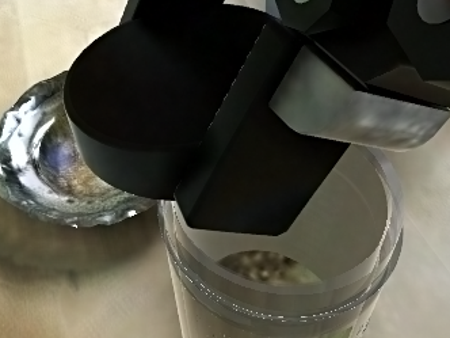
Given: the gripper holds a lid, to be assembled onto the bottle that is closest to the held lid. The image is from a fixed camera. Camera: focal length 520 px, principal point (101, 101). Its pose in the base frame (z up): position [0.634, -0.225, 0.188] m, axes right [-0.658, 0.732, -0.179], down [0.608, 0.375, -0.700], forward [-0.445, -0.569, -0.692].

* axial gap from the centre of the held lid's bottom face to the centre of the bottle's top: 5 mm

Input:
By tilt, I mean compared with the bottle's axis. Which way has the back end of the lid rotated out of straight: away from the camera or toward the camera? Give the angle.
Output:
Away from the camera, 6°

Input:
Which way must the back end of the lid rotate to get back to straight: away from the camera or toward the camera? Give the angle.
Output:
Toward the camera, 6°
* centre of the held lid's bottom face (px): (187, 111)

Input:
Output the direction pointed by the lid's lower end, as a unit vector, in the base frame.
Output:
[0.04, 0.12, -0.99]
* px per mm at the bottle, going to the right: 5.3
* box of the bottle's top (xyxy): [160, 101, 403, 294]
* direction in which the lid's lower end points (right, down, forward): [0.24, 0.76, 0.60]

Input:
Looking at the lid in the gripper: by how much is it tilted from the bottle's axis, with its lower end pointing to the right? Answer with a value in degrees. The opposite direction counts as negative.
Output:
4
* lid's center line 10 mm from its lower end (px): (180, 75)
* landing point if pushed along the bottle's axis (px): (188, 127)

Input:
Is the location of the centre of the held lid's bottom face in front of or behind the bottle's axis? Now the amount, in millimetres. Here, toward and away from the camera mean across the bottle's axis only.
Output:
behind, 15 mm

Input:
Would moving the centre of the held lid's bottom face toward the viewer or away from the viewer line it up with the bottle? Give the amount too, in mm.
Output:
toward, 15 mm

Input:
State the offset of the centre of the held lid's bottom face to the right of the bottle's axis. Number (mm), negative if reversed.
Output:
-17

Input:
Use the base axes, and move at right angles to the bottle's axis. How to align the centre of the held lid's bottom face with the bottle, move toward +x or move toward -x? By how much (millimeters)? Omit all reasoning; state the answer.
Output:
+x, 3 mm

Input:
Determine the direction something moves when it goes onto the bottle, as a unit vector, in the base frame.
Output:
[0.00, 0.00, -1.00]
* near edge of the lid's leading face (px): (179, 202)
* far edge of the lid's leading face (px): (193, 46)
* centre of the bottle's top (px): (274, 183)
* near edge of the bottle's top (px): (284, 296)

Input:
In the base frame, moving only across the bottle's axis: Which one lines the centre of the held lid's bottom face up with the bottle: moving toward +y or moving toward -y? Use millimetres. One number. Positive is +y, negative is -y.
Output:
23
